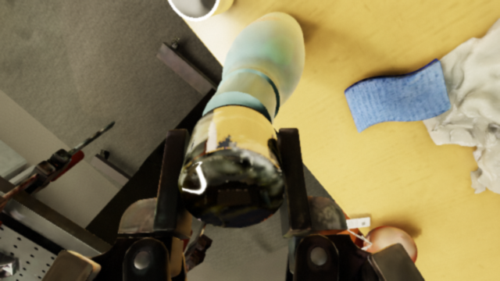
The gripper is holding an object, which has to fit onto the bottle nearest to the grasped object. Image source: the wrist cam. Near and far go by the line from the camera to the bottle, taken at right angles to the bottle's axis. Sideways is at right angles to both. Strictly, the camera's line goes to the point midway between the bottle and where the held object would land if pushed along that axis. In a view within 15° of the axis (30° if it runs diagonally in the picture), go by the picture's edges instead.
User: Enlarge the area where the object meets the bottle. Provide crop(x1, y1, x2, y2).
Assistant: crop(130, 50, 300, 220)
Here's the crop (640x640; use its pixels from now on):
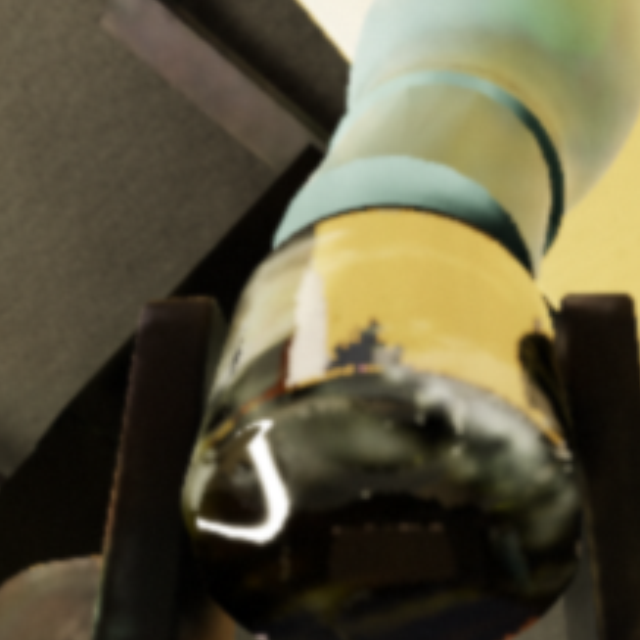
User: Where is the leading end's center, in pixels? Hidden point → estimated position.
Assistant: [393, 341]
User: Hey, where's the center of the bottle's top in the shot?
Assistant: [401, 285]
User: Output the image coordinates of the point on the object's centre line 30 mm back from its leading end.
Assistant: [392, 522]
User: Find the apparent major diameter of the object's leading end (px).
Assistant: 305 px
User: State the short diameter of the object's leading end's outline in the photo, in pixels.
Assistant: 252 px
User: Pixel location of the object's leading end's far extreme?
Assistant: [343, 449]
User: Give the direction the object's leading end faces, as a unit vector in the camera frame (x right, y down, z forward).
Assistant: [-0.05, -0.56, 0.83]
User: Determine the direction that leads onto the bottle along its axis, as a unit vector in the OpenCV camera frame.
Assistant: [0.16, -0.49, 0.86]
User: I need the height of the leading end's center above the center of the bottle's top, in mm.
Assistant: 3.8 mm
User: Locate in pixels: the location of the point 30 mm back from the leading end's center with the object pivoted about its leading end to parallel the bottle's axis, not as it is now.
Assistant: [324, 499]
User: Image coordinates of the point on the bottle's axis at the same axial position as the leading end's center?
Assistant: [395, 299]
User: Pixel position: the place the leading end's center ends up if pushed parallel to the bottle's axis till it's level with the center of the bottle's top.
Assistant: [400, 325]
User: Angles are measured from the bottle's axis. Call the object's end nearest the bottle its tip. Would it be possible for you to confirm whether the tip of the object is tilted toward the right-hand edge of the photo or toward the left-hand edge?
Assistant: It is tilted toward the left-hand edge.
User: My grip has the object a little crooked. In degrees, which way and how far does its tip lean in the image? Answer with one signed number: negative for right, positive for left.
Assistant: 13°
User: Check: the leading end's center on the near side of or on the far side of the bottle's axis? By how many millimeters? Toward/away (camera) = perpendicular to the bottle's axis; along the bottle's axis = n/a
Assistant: far side, 5.2 mm
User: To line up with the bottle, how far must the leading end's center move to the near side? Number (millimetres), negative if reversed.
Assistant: 5.2
